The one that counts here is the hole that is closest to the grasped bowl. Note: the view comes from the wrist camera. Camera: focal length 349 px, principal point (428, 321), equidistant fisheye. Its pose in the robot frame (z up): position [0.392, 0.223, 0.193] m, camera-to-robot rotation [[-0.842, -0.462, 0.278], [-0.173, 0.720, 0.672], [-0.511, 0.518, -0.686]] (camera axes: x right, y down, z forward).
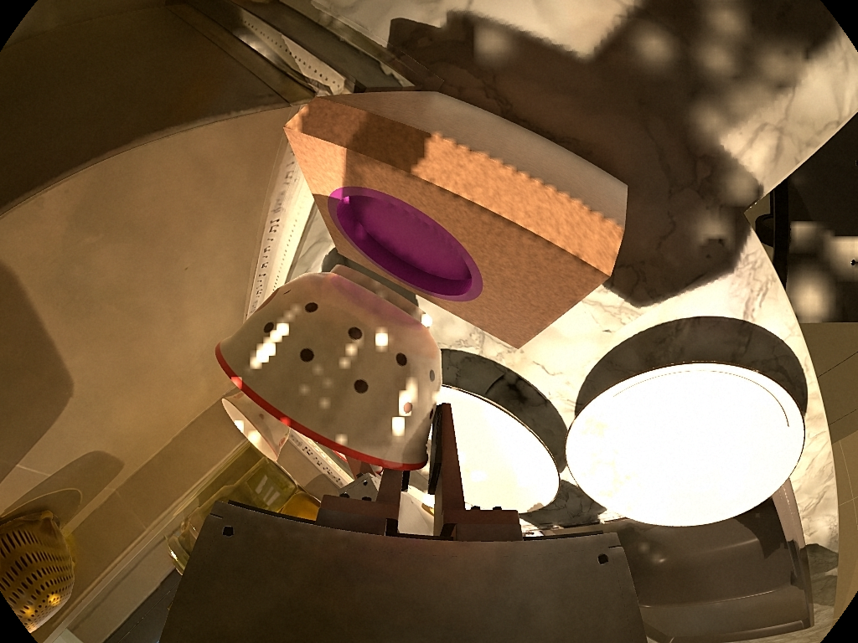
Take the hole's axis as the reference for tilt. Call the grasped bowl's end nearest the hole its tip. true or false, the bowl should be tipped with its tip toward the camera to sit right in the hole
false
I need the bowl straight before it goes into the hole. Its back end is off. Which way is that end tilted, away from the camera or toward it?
Away from the camera.
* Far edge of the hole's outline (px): (388, 271)
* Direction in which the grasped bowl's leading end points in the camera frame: [0.49, -0.87, 0.11]
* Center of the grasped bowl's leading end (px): (383, 293)
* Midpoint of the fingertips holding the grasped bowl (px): (423, 420)
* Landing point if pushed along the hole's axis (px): (406, 259)
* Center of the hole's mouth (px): (401, 250)
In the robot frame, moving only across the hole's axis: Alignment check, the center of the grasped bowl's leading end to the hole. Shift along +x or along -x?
+x
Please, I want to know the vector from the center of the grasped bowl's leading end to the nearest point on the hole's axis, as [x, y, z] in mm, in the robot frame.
[1.2, -6.7, 4.1]
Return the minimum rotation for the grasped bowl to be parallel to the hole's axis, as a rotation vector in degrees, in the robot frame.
[8, -1, 1]
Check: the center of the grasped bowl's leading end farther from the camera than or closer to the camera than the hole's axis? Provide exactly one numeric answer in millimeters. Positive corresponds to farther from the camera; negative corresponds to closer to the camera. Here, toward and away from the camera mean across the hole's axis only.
6.6
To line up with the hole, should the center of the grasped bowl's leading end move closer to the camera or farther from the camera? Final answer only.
Closer
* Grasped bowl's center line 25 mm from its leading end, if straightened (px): (356, 337)
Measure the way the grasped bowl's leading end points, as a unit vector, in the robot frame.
[0.02, -0.63, -0.77]
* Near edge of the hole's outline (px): (420, 219)
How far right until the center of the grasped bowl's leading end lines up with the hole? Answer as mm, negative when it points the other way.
-4.5
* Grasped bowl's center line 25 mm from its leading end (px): (357, 338)
